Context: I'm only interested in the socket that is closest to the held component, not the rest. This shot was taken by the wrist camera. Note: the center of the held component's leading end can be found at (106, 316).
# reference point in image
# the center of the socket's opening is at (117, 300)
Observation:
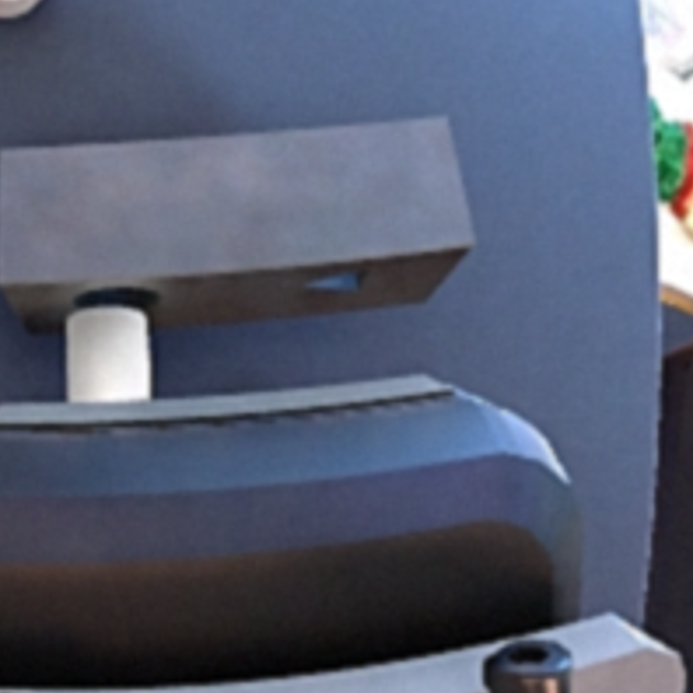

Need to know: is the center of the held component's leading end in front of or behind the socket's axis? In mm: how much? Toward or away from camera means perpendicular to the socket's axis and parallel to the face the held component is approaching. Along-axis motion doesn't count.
Can't tell exactly from this view: probably between 4 mm in front and 7 mm behind. A closer look or another angle would help.
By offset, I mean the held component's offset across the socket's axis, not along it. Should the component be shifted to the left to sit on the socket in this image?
No
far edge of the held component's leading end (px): (107, 326)
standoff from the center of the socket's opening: 2 mm
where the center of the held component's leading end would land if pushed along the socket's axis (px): (106, 307)
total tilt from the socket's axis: 0°
